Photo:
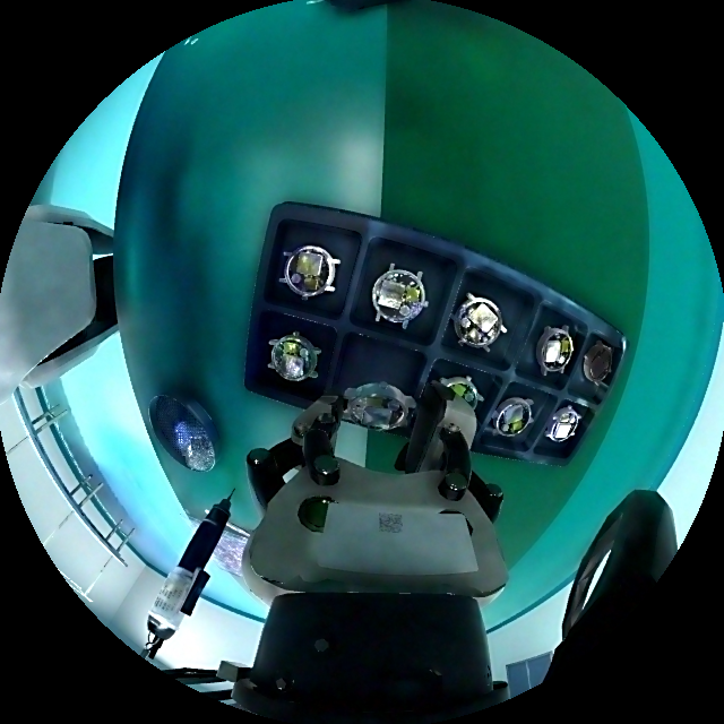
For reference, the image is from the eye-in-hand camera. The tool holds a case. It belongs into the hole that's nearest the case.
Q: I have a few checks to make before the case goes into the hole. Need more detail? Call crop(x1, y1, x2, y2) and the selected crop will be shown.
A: crop(270, 280, 470, 480)
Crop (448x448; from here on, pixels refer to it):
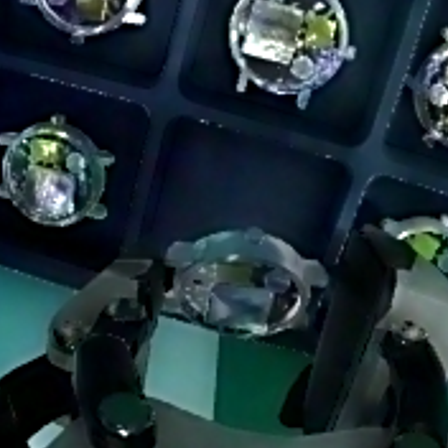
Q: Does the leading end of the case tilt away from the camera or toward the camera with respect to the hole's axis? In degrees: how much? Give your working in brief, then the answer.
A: If it were straight, the case would be seen about 29° from end-on
It's seen about 49° from end-on
Its back end leans 49 - 29 = 20° away from the camera, so its leading end points toward the camera
So: toward, 20 deg
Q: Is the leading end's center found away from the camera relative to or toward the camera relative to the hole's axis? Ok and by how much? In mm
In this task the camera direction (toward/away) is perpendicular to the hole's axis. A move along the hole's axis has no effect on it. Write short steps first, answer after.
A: Leading end at (242, 273), hole at (237, 227)
Gap along the axis ≈ 32.1 mm
Pushed straight in, it lands at (246, 226)
Its miss has a component of 1.1 px toward the camera
Scale that way ≈ 2.76 px/mm
Offset = 1.1 / 2.76 = 0.4 mm
So: toward, 0.4 mm
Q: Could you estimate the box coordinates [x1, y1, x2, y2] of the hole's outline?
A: [129, 111, 357, 326]
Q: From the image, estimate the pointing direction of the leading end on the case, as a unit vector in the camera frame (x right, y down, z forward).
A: [0.09, -0.64, 0.76]
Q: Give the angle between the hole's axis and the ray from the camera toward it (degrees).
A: 24 deg
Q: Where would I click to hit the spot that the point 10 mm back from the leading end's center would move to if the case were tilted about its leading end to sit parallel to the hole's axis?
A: (240, 291)
